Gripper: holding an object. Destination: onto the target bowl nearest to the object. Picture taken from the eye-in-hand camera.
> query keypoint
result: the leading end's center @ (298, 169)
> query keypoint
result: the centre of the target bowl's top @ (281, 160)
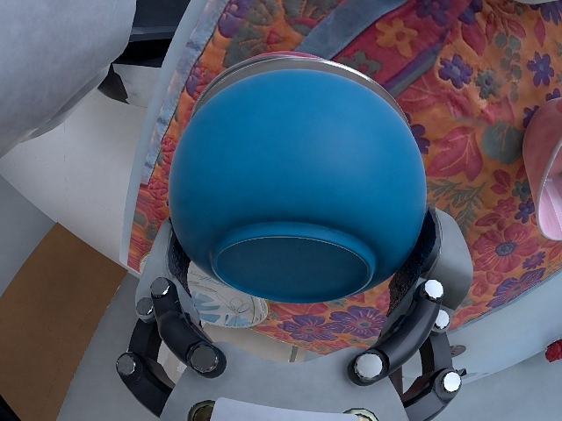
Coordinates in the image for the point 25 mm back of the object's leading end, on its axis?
(296, 205)

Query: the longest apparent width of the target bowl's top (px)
203

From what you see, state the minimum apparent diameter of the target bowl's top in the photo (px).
176

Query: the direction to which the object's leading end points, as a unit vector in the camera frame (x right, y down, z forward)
[0.09, -0.78, 0.62]

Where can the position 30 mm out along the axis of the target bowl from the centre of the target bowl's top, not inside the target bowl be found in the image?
(271, 190)

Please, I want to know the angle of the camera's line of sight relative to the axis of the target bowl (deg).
31

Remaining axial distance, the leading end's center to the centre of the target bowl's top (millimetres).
14 mm

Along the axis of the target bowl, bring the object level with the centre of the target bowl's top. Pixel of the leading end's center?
(301, 156)

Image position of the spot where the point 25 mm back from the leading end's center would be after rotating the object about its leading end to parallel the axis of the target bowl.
(292, 197)

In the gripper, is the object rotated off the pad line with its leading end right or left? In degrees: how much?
2° right

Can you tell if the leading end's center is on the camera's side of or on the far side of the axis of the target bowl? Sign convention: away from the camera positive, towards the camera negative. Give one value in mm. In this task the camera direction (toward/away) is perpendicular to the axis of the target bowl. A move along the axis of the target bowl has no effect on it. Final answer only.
-6

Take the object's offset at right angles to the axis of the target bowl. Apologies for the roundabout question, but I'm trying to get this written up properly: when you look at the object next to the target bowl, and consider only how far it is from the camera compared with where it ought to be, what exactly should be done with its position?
Move it farther from the camera

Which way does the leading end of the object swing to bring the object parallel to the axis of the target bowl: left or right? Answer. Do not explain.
right

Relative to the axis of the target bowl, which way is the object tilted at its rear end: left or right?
right

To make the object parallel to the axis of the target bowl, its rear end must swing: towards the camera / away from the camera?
towards
